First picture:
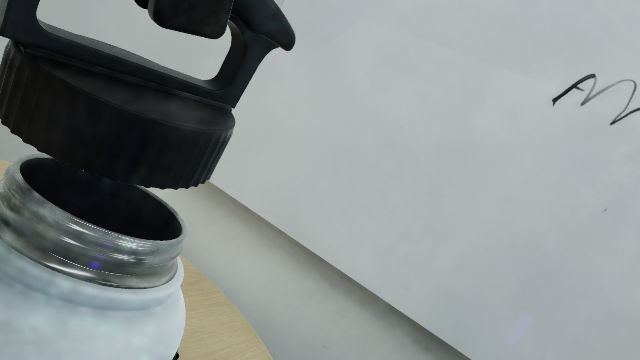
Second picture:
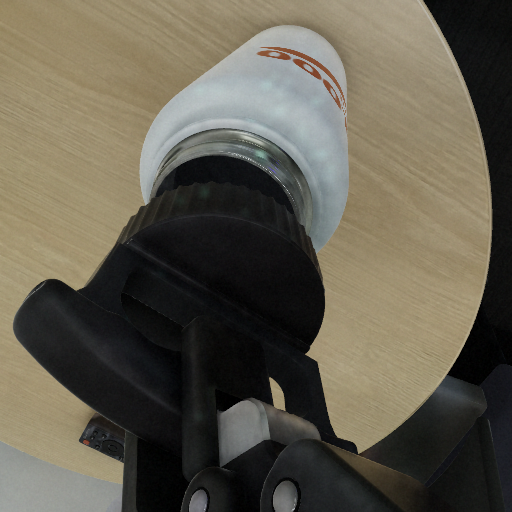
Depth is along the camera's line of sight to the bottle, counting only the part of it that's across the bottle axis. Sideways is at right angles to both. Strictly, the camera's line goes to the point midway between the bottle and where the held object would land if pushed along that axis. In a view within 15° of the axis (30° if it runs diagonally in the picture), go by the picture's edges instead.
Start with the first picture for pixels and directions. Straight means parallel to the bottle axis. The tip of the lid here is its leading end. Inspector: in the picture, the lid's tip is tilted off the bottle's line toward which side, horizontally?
Right
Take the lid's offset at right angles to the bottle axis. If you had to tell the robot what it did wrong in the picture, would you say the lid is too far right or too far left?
I'd say it's too far left.
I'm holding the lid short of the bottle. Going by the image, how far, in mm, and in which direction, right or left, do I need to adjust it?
8 mm, right
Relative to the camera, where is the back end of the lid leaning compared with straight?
Toward the camera
